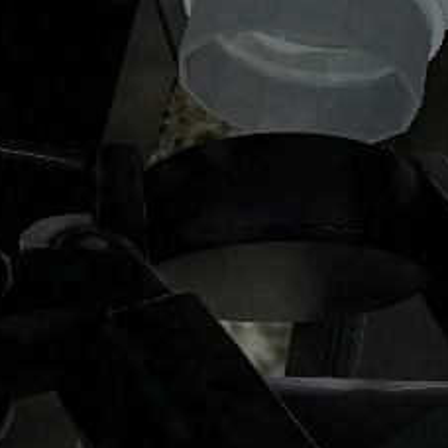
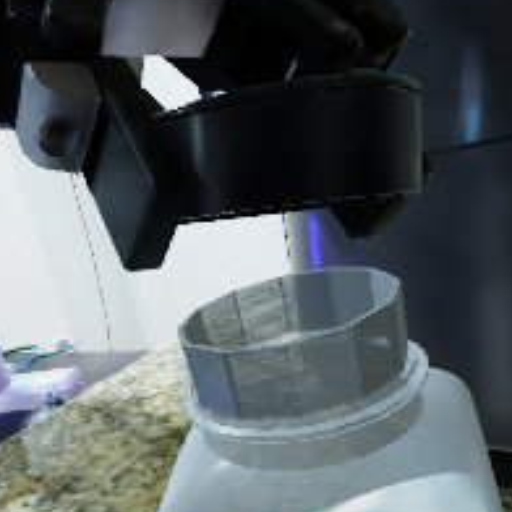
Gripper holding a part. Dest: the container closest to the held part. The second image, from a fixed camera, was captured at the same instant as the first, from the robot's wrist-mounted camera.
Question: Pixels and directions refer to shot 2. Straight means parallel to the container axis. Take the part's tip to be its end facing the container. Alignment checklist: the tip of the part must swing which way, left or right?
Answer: right
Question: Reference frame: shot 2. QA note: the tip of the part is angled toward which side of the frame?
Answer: Left
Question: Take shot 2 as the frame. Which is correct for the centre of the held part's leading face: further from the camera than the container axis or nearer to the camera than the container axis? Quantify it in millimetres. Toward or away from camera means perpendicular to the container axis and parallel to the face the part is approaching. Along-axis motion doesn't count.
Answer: 2.4 mm nearer
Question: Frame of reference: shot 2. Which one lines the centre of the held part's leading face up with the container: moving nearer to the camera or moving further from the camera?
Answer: further
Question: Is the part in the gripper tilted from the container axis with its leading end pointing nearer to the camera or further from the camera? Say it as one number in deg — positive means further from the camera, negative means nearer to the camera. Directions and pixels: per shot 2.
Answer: -11
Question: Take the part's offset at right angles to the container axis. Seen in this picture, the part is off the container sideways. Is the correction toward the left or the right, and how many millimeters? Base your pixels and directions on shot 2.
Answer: Toward the left, 2.0 mm
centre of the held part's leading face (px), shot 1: (272, 193)
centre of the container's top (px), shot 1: (294, 93)
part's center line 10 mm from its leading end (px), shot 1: (275, 242)
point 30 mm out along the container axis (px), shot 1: (266, 231)
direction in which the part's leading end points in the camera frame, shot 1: [0.02, -0.89, 0.46]
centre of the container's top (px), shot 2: (281, 305)
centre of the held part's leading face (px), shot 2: (272, 211)
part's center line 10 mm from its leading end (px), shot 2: (270, 161)
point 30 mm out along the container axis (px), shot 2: (254, 169)
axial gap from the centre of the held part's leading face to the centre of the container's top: 21.1 mm
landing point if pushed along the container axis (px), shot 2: (291, 306)
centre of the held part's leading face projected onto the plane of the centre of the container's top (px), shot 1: (291, 100)
